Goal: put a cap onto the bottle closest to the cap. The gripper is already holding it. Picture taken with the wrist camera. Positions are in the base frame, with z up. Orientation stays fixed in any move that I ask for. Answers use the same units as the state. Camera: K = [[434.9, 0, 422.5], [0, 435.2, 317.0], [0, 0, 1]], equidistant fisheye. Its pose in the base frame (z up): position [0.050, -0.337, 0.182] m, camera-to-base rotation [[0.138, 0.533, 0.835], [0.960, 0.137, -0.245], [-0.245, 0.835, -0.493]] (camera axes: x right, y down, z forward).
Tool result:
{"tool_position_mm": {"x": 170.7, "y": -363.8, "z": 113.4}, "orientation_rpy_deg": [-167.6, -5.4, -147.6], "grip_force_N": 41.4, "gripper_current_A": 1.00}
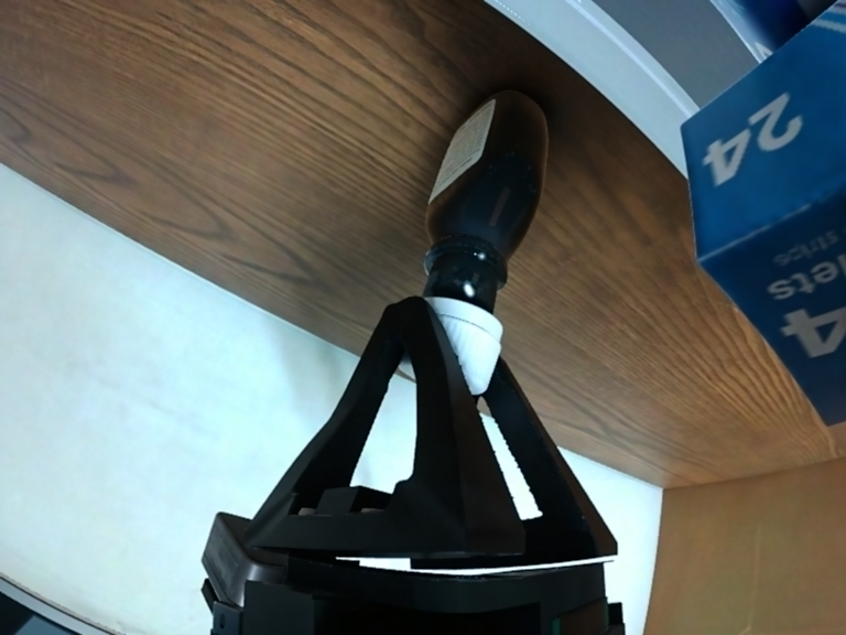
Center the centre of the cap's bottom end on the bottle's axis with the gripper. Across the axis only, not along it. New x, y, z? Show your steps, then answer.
Now at {"x": 170.7, "y": -363.8, "z": 113.4}
Move by {"x": 0.0, "y": -1.7, "z": 0.0}
x: 170.7 + 0.0 = 170.7
y: -363.8 - 1.7 = -365.5
z: 113.4 + 0.0 = 113.4
Final answer: {"x": 170.7, "y": -365.5, "z": 113.4}
